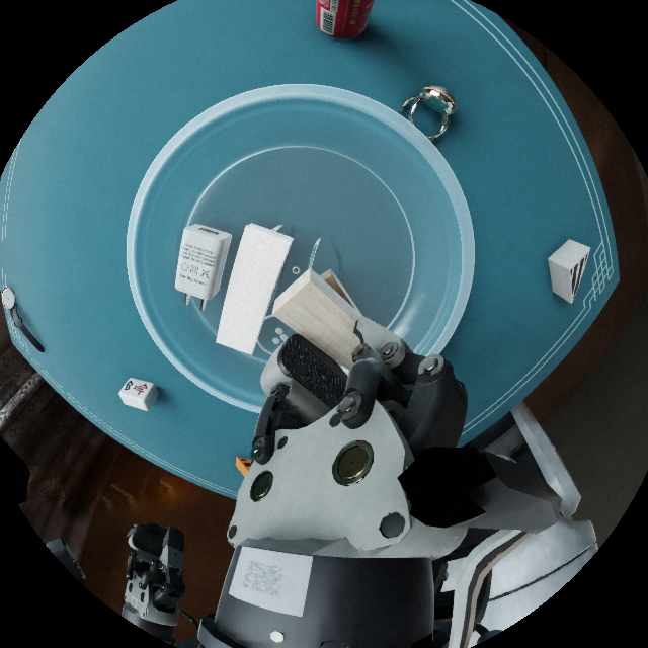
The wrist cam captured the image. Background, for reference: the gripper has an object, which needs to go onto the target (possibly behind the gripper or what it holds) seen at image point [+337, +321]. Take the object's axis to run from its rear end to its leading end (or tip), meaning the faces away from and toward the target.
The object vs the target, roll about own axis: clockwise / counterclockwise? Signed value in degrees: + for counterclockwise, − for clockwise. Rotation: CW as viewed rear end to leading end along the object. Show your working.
Across its leading end, its midline runs from (326,339) to (361,314)
Matched to the target, that would run from (324,337) to (363,317)
So it's rolled about 10° counterclockwise
Final answer: 10

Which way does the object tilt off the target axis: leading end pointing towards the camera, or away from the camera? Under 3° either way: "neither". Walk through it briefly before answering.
Leading end at (343,327)
10 mm back along its center line: (344,337)
If it were straight, that would be at (344,335)
The difference has a component of 2.0 px away from the camera
At about 1.35 px/mm, that's 2.0 / 1.35 = 1.5 mm
Its rear end leans asin(1.5 / 10) = 9° that way, so its leading end points towards the camera
Final answer: towards
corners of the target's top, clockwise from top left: (293,298), (331,274), (377,341), (342,359)
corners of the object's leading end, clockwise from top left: (274,299), (310,267), (397,350), (365,370)
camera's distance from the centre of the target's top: 16.6 cm
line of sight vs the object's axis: 40°
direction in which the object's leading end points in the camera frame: [-0.04, -0.62, 0.78]
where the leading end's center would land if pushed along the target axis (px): (342,321)
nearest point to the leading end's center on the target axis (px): (338,327)
